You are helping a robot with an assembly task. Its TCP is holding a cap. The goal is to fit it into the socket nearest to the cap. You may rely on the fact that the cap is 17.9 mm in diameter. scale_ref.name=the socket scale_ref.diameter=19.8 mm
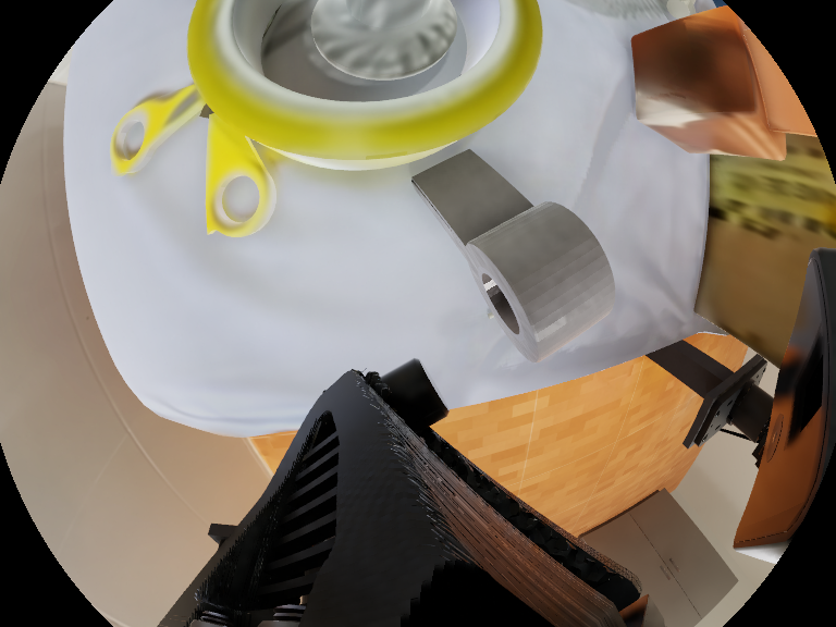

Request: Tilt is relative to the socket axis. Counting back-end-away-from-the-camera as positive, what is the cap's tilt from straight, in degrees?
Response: -4 degrees

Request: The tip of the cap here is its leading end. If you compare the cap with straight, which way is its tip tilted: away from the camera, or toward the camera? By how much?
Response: Away from the camera, 4 degrees

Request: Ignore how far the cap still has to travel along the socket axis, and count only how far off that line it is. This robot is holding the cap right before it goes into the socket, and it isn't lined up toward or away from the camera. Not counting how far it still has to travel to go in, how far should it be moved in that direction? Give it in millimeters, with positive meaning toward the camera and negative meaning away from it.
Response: -4.1 mm

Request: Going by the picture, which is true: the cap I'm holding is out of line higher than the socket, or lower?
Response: lower

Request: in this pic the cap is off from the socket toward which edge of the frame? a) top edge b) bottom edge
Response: b
